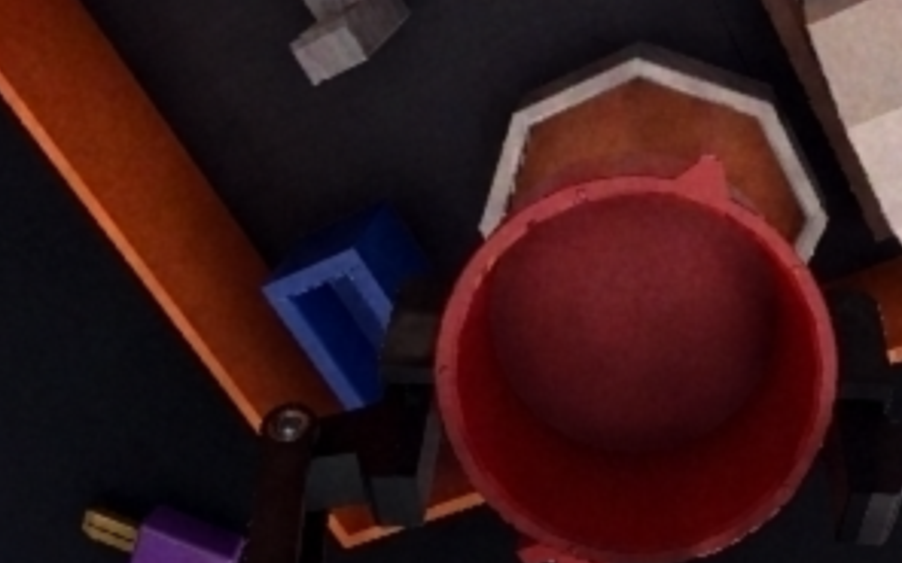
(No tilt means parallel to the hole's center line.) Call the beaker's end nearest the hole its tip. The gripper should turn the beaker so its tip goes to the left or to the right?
So the tip goes to the right.
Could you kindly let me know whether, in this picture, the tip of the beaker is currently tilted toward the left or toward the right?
The tip is tilted toward the left.
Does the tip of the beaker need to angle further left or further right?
Further right
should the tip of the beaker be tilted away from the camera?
no
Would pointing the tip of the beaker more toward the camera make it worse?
No
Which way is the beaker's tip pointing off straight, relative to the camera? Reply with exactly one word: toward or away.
away
